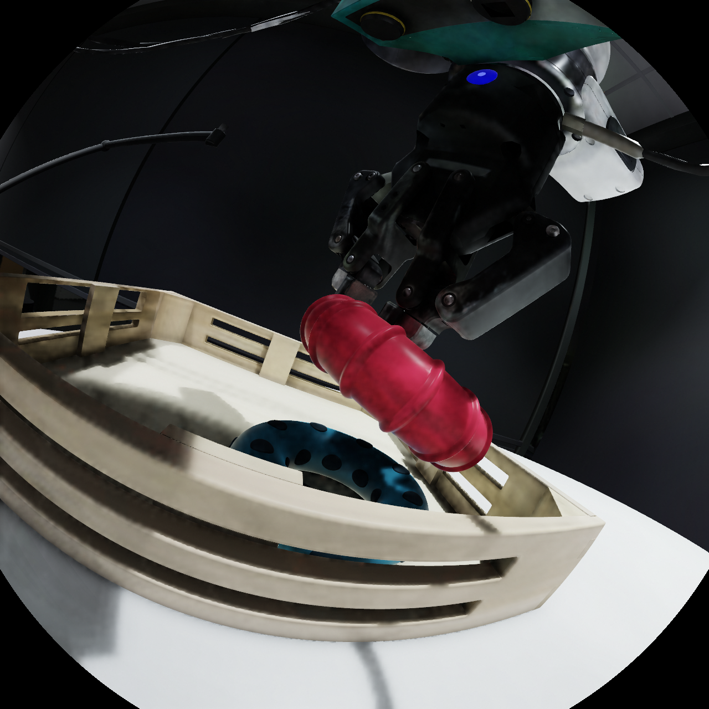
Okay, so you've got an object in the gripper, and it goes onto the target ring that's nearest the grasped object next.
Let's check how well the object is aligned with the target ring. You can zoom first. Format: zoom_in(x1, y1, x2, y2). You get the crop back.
zoom_in(140, 300, 490, 650)
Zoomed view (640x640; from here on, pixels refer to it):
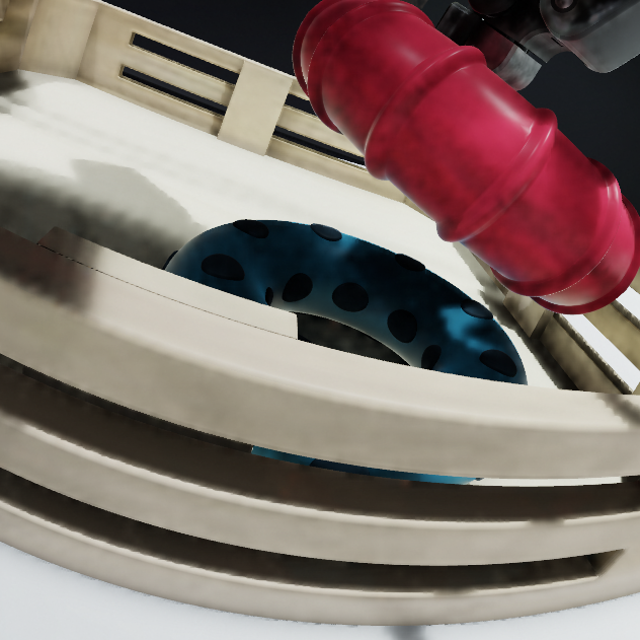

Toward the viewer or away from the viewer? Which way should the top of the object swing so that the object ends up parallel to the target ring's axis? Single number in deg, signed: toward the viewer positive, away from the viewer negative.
5

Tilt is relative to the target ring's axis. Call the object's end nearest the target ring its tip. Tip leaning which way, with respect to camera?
Toward the camera.

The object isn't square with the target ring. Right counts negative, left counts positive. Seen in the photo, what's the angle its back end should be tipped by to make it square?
18°

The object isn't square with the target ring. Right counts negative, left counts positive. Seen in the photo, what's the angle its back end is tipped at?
-18°

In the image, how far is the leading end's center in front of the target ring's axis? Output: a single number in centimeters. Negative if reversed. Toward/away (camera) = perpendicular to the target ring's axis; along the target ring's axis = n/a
-0.36

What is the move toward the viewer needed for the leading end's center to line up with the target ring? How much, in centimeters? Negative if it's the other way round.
0.36

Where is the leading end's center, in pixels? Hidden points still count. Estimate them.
(427, 196)

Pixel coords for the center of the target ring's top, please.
(368, 291)

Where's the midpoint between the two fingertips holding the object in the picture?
(364, 105)

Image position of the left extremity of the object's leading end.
(301, 84)

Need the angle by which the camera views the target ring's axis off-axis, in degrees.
66

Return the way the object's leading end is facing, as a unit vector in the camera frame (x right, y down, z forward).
[-0.66, 0.75, 0.02]

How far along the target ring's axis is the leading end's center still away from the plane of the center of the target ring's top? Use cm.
2.69 cm

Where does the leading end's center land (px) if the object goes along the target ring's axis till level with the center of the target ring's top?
(385, 292)

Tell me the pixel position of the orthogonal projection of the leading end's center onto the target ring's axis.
(411, 193)

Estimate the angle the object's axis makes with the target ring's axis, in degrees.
19
